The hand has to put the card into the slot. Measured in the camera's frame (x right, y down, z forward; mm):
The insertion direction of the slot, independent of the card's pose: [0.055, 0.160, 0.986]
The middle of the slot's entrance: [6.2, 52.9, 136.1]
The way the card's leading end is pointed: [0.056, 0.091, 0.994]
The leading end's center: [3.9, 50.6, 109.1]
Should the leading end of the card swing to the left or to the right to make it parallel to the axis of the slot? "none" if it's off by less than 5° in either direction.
none
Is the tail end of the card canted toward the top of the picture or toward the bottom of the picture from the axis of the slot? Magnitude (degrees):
4° down
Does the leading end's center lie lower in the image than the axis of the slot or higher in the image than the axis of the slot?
lower
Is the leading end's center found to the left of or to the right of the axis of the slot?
left
